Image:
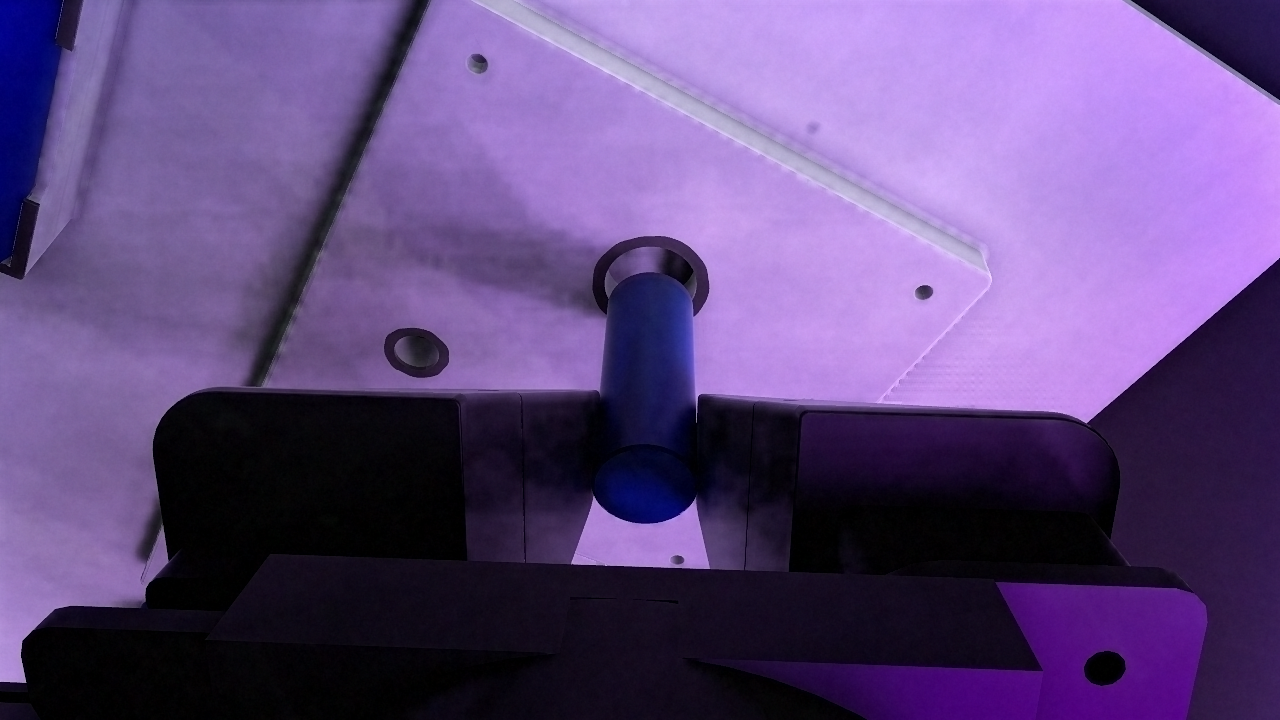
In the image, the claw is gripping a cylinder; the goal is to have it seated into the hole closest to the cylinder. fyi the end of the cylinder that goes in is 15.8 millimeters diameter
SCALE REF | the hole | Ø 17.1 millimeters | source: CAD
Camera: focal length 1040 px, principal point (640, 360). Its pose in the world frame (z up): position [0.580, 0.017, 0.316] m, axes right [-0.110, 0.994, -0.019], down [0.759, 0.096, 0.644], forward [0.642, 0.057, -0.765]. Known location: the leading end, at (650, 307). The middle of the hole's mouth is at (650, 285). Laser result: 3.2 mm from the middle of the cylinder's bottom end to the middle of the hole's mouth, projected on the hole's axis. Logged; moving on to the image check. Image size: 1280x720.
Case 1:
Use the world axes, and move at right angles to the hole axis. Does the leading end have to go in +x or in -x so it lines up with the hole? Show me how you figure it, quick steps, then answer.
Move right ≈ 0.0 mm, along [-0.10, 0.99, 0.00]
Move away from the camera ≈ -2.8 mm, along [0.99, 0.10, 0.00]
x: 0.0 × -0.1 + -2.8 × 0.99 = -2.8 mm
Answer: -x
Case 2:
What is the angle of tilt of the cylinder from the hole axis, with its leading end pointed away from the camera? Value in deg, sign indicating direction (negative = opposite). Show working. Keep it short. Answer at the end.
If it were straight, the cylinder would be seen about 37° from end-on
It's seen about 33° from end-on
Its back end leans 37 - 33 = 4° towards the camera, so its leading end points away from the camera
Answer: 4
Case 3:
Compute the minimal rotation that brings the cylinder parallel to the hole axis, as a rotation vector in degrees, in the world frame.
[-1, 4, 0]
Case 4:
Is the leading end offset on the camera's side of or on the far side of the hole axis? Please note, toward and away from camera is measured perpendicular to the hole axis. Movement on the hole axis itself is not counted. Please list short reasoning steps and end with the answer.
Leading end at (650, 307), hole at (650, 285)
Gap along the axis ≈ 3.2 mm
Pushed straight in, it lands at (650, 297)
Its miss has a component of 12.0 px away from the camera
Scale that way ≈ 4.32 px/mm
Offset = 12.0 / 4.32 = 2.8 mm
Answer: Far side
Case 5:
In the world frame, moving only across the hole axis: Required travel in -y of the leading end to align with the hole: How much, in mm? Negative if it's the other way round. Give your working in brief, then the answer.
Move right ≈ 0.0 mm, along [-0.10, 0.99, 0.00]
Move away from the camera ≈ -2.8 mm, along [0.99, 0.10, 0.00]
y: 0.0 × 0.99 + -2.8 × 0.1 = -0.3 mm
Answer: 0.3
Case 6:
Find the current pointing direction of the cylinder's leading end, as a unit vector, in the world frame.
[0.08, 0.01, -1.00]
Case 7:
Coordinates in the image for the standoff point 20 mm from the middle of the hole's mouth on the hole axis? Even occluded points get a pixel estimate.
(649, 353)
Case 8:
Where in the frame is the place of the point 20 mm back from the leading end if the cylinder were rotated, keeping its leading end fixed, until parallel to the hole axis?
(649, 378)
